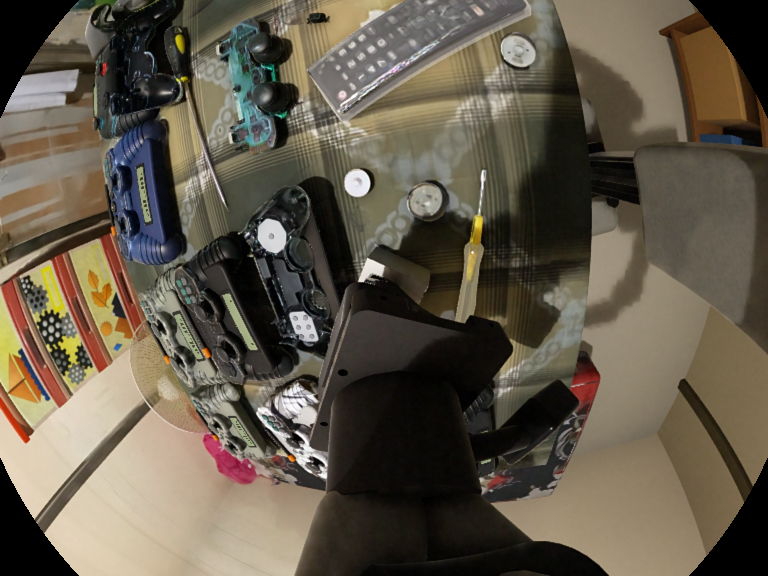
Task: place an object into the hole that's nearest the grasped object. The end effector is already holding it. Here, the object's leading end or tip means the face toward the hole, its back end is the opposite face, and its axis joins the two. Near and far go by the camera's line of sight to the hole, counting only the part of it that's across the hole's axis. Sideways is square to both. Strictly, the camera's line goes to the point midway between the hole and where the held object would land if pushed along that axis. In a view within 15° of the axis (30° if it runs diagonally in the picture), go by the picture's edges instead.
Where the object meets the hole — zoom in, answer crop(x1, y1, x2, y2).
crop(310, 230, 410, 330)
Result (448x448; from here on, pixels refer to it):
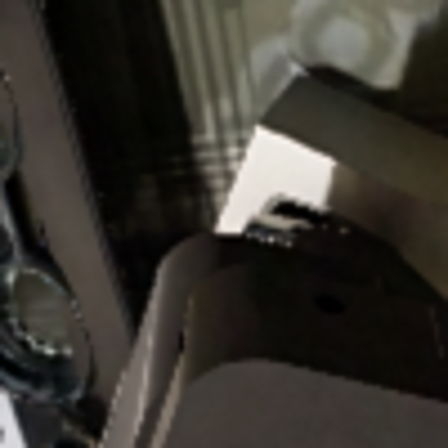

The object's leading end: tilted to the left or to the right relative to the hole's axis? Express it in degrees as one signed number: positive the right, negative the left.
0

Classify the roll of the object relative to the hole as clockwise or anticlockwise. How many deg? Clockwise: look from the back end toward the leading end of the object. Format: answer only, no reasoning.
Anticlockwise, 14°

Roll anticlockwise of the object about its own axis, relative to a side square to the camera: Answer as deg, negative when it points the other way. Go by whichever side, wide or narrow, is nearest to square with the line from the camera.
19

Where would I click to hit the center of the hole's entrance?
(321, 258)

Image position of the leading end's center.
(300, 250)

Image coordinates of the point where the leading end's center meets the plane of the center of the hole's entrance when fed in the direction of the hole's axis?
(300, 250)
